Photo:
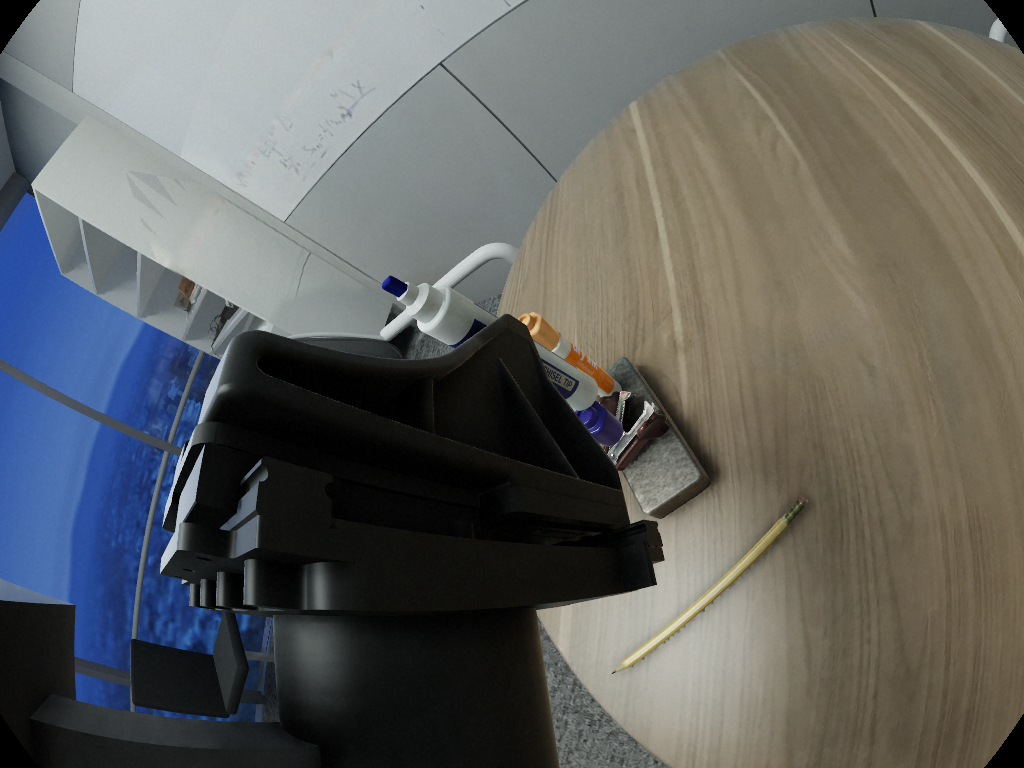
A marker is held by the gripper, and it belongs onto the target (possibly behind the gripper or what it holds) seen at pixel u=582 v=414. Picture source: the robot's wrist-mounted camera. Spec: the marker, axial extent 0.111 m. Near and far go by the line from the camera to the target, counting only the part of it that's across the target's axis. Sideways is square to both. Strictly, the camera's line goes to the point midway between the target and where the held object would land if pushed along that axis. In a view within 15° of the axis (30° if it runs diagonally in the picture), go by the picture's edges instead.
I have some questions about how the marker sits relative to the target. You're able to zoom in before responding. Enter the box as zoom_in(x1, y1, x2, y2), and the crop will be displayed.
zoom_in(510, 340, 610, 440)
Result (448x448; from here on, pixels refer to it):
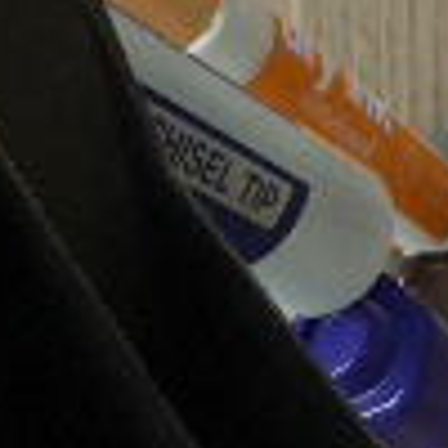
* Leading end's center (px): x=326, y=239
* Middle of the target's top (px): x=325, y=333
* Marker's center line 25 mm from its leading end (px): x=187, y=158
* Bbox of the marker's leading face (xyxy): [258, 161, 396, 317]
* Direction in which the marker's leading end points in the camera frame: [0.66, 0.33, 0.67]
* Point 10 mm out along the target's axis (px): x=276, y=301
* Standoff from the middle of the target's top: 3.6 mm
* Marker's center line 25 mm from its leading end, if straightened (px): x=194, y=144
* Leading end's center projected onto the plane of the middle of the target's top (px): x=343, y=251
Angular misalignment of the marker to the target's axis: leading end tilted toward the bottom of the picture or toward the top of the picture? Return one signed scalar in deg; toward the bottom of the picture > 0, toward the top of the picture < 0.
-3.5
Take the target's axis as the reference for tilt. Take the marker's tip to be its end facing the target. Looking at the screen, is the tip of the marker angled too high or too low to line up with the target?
Too high
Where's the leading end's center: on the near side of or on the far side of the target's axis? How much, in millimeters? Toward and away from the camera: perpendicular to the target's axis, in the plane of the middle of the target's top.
Far side, 4.4 mm
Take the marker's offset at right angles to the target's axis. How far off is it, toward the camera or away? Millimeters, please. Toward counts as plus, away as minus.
-4.4 mm
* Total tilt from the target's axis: 3.6°
